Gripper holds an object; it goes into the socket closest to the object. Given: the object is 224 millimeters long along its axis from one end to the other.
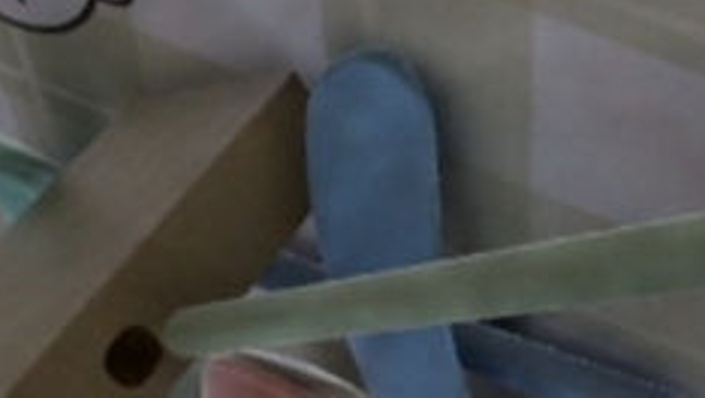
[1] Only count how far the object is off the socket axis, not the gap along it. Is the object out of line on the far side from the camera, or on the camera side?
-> On the far side from the camera, 2.0 mm.

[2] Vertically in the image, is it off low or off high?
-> High

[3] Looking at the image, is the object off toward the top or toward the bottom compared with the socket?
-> It's off toward the top of the image.

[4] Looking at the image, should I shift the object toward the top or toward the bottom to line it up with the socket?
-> Shift it toward the bottom of the image.

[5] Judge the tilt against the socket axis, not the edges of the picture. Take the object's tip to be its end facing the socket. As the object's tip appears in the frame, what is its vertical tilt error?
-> Tip tilted down

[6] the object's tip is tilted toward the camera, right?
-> yes
